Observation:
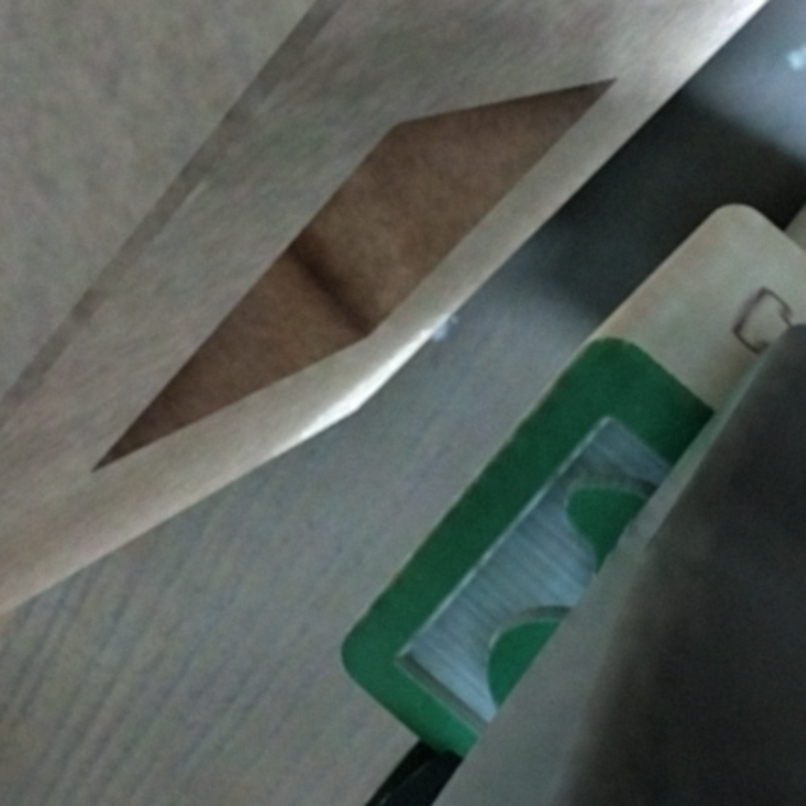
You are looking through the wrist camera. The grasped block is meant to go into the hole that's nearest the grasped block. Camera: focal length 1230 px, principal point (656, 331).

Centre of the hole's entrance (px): (378, 257)
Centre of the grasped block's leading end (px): (545, 404)
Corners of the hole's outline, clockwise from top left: (395, 122), (621, 76), (368, 337), (85, 476)
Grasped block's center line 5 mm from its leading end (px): (602, 453)
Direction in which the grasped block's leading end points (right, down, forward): [-0.76, -0.65, 0.00]
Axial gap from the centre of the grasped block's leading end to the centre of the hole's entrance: 14 mm
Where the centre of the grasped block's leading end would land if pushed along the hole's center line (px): (405, 243)
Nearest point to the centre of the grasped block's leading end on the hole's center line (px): (521, 423)
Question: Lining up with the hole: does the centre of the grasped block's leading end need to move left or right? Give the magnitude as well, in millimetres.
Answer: Left, 2 mm
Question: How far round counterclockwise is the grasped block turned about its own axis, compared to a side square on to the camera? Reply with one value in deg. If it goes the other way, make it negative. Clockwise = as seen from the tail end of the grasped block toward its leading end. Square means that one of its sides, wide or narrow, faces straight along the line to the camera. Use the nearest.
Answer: +32
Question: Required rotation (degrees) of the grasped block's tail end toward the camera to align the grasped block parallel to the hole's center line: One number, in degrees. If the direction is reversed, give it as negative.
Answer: 0
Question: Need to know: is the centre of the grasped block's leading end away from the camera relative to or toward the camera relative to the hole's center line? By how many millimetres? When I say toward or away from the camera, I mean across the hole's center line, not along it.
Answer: Away, 2 mm
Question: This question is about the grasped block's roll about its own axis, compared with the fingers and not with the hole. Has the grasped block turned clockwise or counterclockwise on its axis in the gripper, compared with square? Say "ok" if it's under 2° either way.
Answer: ok
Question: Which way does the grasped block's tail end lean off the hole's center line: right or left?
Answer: Right
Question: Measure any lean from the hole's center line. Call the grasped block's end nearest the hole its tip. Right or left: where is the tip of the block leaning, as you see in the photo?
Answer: left
